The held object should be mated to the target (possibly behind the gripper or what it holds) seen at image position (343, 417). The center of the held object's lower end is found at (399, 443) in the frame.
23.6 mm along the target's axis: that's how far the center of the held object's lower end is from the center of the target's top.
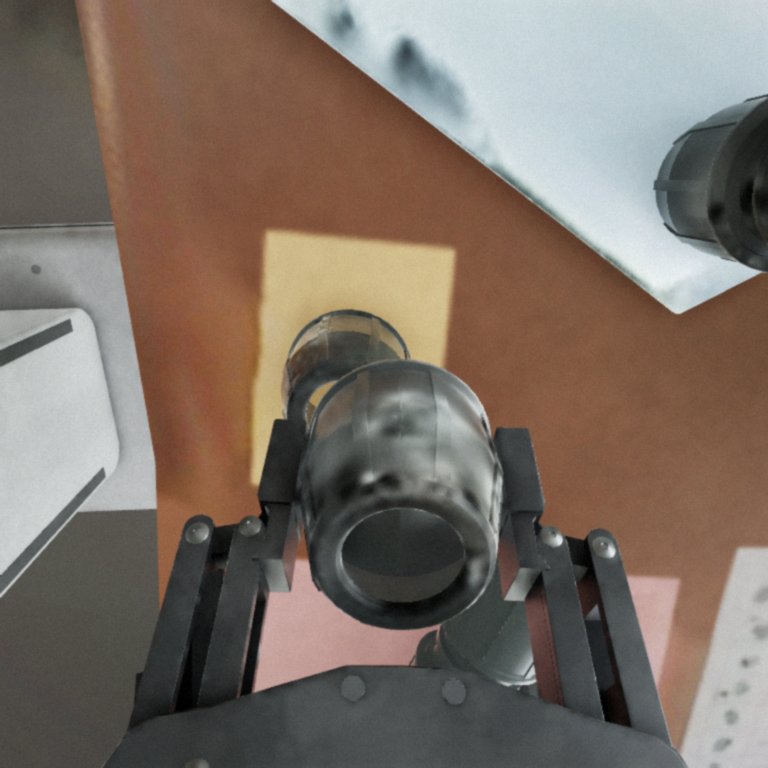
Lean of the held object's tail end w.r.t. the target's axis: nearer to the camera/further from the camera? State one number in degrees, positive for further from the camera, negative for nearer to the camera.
3

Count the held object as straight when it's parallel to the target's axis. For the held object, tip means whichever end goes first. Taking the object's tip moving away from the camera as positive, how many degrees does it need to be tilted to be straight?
3°

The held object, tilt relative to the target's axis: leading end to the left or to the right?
right

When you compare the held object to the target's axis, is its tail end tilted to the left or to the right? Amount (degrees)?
2° left

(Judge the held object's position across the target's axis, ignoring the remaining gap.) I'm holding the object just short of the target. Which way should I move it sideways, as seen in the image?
Left.

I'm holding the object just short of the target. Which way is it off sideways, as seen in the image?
Right.

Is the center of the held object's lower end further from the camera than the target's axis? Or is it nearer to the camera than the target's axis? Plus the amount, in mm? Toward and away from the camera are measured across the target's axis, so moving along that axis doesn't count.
3.2 mm nearer

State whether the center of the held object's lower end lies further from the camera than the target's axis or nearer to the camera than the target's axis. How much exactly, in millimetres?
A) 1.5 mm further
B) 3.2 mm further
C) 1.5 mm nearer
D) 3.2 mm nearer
D

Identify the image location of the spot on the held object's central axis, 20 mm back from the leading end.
(400, 485)

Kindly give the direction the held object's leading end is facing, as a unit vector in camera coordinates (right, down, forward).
[0.01, -0.38, 0.92]

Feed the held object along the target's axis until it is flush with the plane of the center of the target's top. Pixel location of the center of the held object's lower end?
(395, 408)

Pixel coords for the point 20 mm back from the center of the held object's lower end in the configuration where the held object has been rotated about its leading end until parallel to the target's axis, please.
(403, 481)

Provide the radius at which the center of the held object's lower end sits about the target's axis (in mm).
15.8
